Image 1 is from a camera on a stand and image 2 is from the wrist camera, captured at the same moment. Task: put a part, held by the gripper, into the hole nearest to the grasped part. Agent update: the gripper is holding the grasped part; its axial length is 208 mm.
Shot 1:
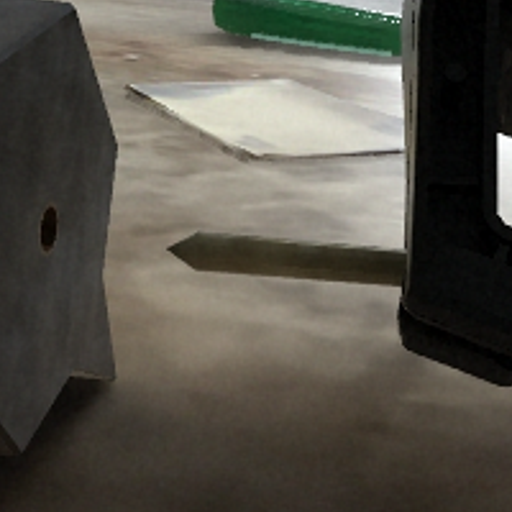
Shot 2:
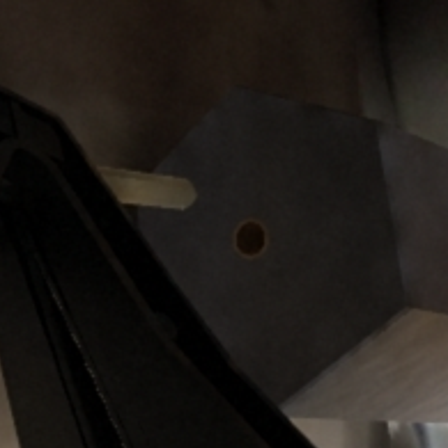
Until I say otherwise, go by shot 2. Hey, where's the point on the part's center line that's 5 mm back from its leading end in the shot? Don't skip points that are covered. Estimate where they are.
(171, 192)
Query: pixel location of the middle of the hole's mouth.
(250, 238)
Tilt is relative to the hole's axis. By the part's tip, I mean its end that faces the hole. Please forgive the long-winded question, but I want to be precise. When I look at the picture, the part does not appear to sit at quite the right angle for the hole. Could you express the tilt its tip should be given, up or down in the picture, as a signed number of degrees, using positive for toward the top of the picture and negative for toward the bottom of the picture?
-5°
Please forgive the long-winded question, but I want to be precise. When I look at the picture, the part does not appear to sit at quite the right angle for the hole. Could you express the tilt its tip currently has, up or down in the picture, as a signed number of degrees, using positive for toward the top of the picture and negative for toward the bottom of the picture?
+5°
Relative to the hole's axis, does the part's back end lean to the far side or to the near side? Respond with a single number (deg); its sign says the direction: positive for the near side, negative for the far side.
1
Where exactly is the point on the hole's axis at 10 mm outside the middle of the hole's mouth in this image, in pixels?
(204, 228)
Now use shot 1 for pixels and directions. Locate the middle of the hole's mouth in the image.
(49, 229)
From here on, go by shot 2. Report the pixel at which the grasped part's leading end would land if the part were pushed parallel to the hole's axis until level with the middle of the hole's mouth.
(255, 210)
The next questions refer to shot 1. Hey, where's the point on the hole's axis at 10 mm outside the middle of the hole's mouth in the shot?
(150, 240)
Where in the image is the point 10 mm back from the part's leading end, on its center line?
(268, 257)
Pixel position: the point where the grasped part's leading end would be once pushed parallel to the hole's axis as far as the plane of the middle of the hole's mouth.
(34, 234)
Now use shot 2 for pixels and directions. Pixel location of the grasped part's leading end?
(197, 195)
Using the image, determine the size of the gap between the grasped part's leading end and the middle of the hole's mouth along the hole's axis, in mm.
12.6
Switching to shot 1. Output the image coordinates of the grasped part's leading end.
(165, 248)
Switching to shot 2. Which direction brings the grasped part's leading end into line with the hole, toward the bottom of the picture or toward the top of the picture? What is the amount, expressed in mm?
3.9 mm down
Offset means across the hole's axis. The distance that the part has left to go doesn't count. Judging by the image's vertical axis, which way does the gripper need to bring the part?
Down
